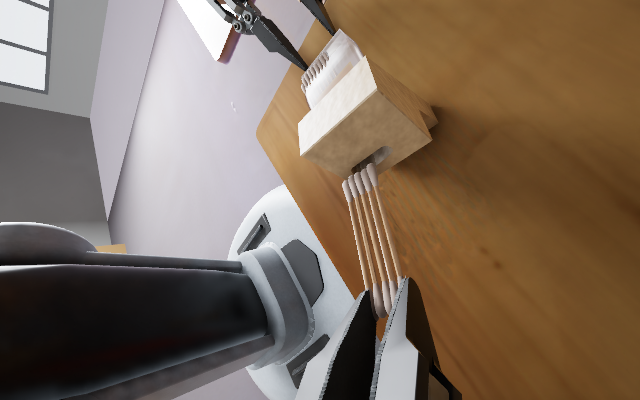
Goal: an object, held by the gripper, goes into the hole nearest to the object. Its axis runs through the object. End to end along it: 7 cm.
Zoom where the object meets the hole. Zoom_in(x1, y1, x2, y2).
zoom_in(200, 120, 430, 350)
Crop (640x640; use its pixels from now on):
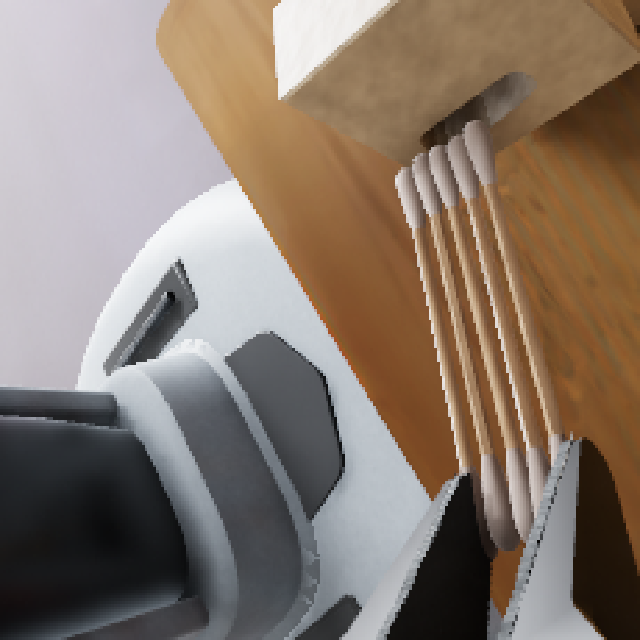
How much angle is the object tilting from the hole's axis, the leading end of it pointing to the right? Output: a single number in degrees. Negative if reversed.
0
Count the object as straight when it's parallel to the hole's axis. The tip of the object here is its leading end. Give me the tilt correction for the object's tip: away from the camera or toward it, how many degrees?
Away from the camera, 5°
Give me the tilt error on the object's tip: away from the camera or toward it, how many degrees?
Toward the camera, 5°
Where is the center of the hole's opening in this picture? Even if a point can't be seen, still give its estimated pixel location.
[477, 115]
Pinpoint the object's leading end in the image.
[440, 143]
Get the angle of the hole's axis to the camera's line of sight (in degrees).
51 deg
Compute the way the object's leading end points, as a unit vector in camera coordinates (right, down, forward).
[-0.12, -0.87, 0.48]
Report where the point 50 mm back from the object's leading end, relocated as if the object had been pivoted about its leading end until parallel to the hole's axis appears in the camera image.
[500, 404]
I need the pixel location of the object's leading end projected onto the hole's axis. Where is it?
[482, 133]
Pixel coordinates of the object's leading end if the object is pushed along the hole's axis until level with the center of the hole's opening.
[436, 126]
